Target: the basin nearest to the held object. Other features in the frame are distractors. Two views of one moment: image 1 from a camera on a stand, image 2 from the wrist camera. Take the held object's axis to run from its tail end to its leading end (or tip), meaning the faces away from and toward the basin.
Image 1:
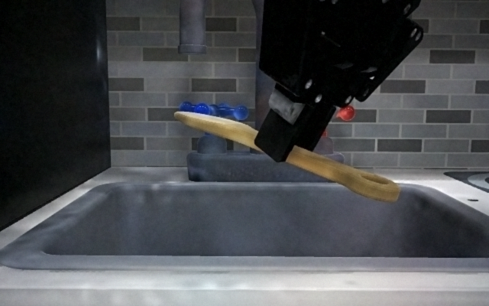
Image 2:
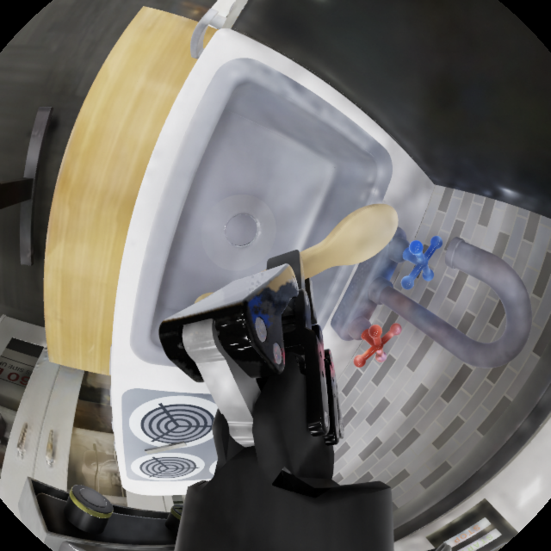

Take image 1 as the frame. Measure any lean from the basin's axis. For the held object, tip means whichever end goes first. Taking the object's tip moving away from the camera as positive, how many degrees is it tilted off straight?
4°

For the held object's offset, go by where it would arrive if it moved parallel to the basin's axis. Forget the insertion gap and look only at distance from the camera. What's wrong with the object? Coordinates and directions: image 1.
Too far from the camera.

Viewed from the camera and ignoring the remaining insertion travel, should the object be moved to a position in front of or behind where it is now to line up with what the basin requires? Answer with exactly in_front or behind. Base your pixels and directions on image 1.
in_front

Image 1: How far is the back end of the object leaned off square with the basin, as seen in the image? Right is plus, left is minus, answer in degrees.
14°

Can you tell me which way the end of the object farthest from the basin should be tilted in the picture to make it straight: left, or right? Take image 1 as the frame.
Left

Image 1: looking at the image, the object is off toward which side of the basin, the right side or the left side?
the left side

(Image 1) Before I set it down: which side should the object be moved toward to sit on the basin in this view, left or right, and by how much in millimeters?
Right, 1 millimeter
